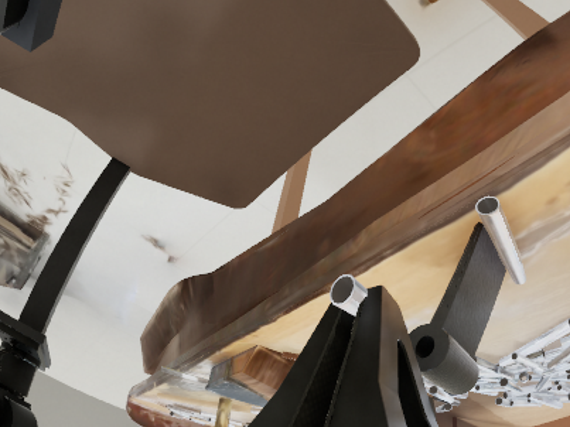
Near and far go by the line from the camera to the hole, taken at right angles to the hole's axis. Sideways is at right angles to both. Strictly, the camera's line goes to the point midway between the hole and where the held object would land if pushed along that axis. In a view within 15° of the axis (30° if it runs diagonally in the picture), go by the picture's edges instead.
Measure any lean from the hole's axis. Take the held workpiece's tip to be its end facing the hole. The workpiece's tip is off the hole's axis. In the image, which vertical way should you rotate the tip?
Down
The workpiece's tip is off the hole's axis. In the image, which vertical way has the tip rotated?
Up
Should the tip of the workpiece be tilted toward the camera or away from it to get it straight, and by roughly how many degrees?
Toward the camera, 10°
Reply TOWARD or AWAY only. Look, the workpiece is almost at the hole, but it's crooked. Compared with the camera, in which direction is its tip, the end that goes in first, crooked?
AWAY
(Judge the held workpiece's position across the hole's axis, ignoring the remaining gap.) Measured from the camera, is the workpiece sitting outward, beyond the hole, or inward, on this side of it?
Outward
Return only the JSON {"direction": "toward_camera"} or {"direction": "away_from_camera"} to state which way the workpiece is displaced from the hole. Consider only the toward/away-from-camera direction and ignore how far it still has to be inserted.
{"direction": "away_from_camera"}
